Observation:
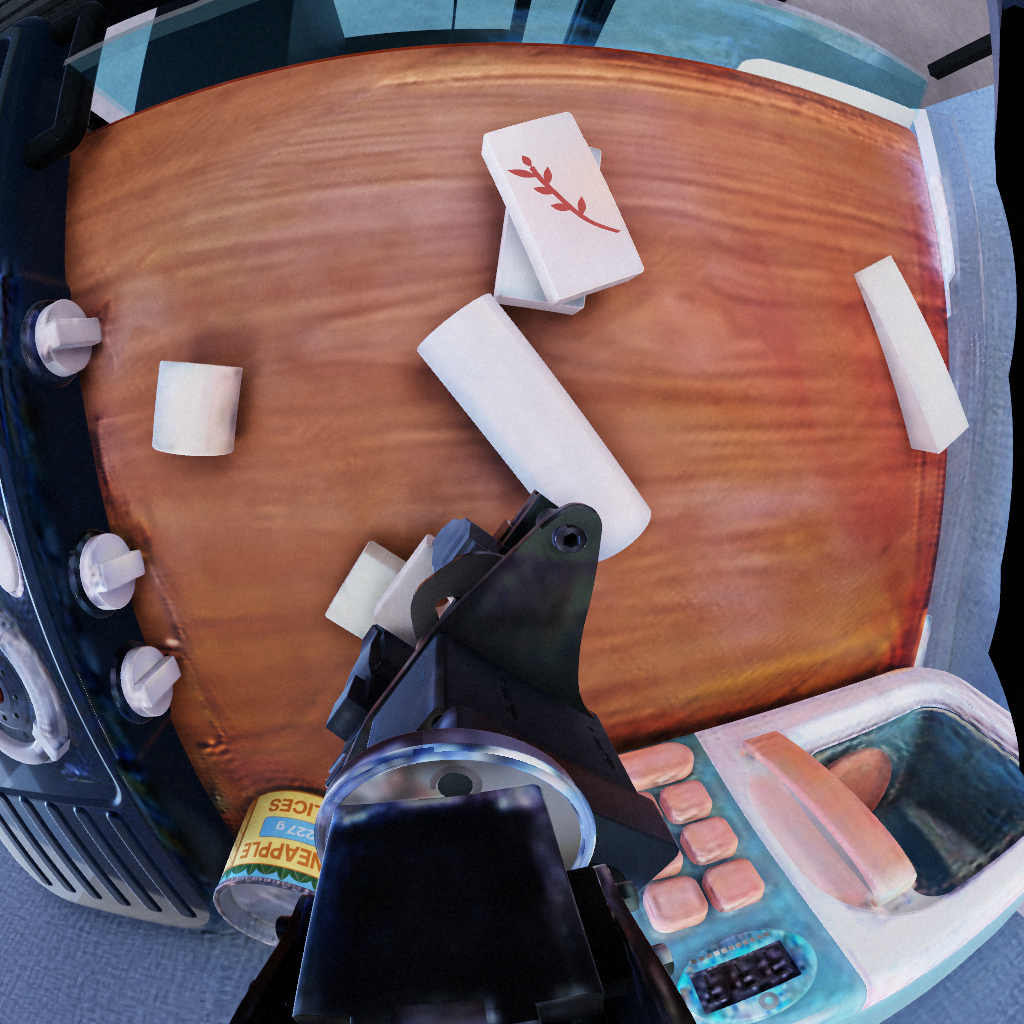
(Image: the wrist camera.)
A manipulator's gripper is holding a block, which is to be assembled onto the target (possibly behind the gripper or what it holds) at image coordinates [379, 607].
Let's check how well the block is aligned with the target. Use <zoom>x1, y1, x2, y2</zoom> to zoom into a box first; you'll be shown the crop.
<zoom>250, 350, 630, 730</zoom>
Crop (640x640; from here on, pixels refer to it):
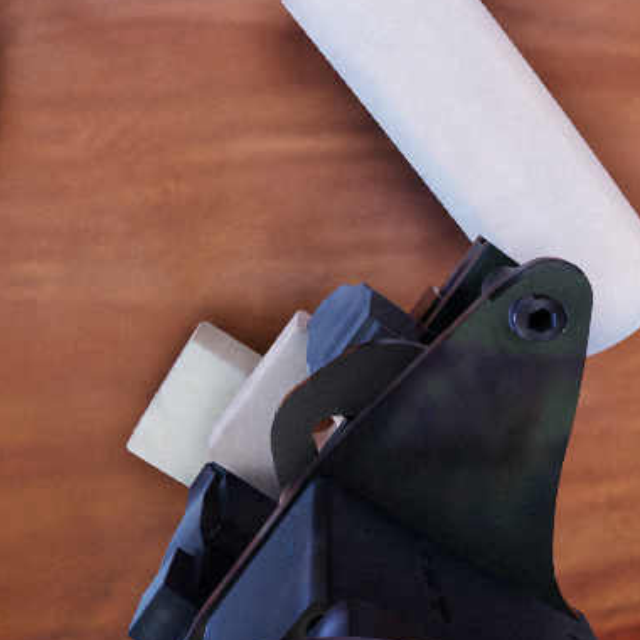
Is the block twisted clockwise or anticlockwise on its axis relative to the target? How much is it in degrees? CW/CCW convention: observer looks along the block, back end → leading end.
Clockwise, 3°
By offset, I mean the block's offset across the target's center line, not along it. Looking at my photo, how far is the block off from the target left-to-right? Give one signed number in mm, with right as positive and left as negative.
+18.4 mm
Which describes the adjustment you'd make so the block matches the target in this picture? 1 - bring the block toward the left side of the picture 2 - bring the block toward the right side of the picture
1
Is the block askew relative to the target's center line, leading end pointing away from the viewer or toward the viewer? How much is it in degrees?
Away, 3°
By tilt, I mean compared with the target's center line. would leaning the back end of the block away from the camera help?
yes
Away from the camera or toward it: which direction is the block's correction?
Away from the camera.
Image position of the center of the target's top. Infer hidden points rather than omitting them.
[218, 433]
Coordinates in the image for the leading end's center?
[315, 410]
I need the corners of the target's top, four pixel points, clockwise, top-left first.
[191, 338], [317, 416], [244, 521], [123, 449]
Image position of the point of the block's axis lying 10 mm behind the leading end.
[314, 427]
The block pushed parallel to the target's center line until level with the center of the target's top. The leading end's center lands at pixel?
[315, 406]
